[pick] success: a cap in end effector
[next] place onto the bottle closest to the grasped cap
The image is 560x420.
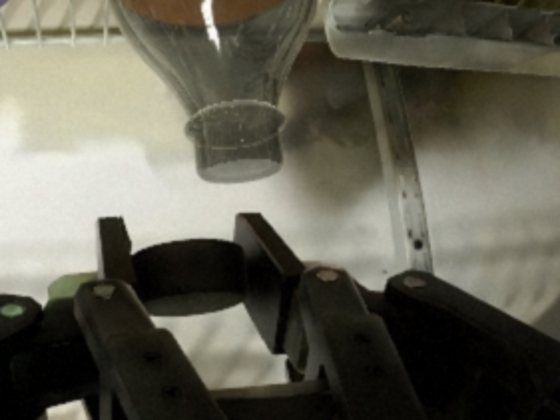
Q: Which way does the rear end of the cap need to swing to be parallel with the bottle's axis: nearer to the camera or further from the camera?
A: further
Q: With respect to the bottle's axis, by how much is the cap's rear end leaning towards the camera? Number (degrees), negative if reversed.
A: +7
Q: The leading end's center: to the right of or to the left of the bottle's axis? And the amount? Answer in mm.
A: left, 16 mm
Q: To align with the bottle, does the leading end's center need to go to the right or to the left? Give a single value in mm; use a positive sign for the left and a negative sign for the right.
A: -16
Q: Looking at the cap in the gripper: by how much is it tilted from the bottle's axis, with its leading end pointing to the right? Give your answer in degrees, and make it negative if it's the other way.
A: -2
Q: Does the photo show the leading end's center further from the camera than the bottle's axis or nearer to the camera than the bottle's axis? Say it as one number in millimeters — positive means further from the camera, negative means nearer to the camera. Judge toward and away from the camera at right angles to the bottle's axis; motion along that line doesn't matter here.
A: -8
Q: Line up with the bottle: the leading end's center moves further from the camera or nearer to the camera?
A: further
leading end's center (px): [185, 257]
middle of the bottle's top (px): [240, 172]
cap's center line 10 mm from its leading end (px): [189, 294]
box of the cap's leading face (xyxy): [127, 237, 243, 273]
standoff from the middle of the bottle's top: 24 mm
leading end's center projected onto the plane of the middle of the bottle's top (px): [179, 169]
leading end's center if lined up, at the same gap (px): [248, 257]
